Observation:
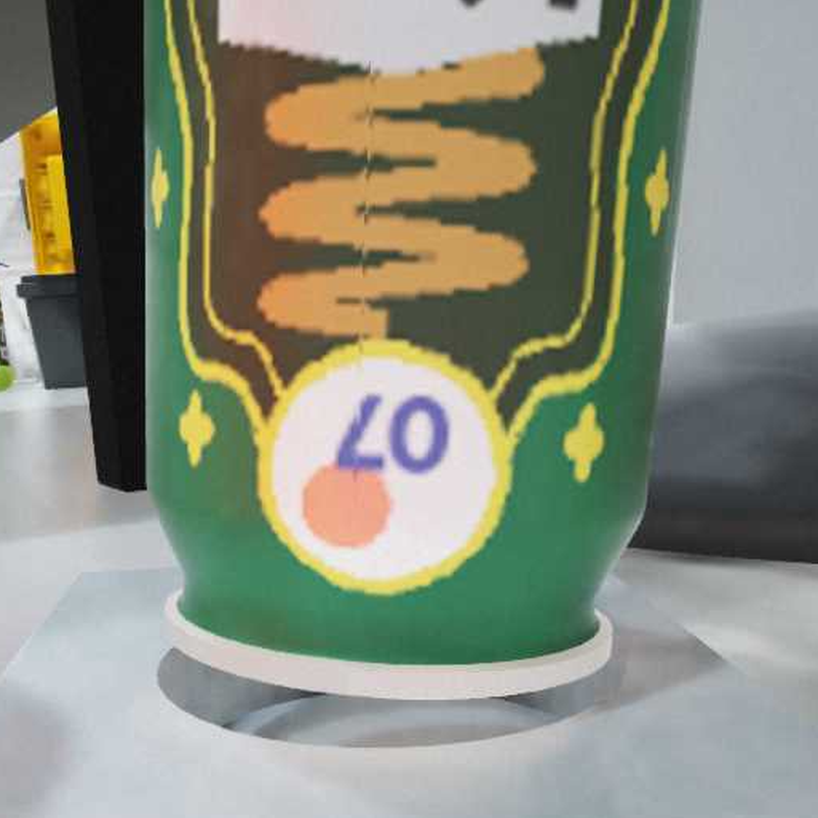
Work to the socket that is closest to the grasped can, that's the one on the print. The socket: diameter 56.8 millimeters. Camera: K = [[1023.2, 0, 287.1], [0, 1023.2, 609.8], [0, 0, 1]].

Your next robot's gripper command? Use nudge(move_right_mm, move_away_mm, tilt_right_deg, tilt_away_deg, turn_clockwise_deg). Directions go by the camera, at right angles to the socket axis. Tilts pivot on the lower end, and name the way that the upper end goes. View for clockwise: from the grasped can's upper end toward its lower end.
nudge(0.3, 2.6, -5, -3, 0)

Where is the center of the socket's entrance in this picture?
[386, 654]

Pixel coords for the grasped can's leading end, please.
[383, 630]

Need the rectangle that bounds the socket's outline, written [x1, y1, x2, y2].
[156, 592, 624, 747]

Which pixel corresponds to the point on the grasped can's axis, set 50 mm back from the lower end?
[406, 188]

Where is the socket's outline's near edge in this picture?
[389, 748]

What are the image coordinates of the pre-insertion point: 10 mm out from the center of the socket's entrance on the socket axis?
[383, 576]

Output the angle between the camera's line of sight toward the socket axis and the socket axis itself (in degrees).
71°

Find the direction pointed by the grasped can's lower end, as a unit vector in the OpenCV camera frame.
[-0.03, 0.97, 0.24]

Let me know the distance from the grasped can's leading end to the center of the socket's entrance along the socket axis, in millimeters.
4 mm

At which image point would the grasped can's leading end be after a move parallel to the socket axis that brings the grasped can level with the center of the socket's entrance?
[384, 660]
